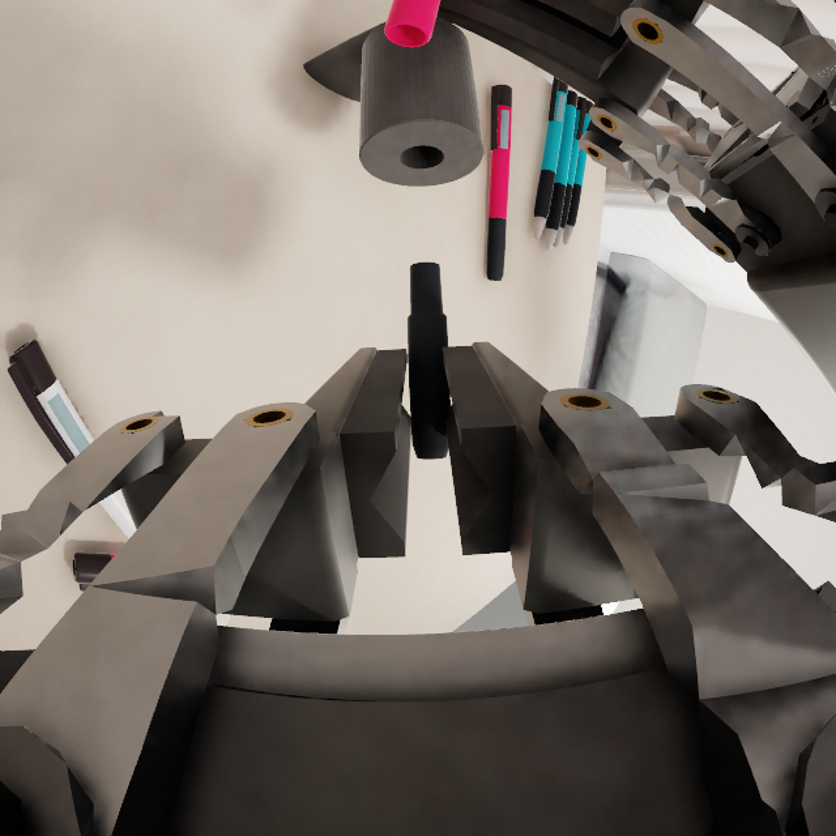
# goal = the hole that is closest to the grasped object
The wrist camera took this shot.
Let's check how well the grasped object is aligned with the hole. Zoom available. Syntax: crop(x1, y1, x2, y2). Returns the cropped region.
crop(230, 110, 540, 420)
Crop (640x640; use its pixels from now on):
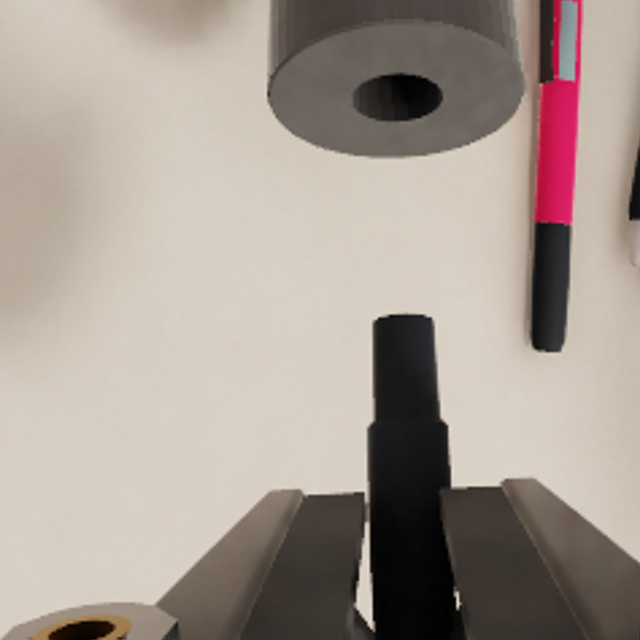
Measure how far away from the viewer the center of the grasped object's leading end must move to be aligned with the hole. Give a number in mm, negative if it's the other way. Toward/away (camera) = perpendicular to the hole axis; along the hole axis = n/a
-0.6
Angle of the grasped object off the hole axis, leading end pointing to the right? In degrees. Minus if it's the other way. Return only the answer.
0
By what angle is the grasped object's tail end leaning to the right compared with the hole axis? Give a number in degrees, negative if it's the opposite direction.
0
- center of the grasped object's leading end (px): (403, 322)
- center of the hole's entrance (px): (396, 98)
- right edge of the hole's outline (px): (443, 97)
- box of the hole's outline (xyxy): [351, 73, 442, 121]
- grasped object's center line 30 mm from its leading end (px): (412, 552)
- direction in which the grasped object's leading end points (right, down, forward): [-0.04, -1.00, -0.05]
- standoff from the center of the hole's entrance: 34.6 mm
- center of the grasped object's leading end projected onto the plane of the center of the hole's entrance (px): (392, 101)
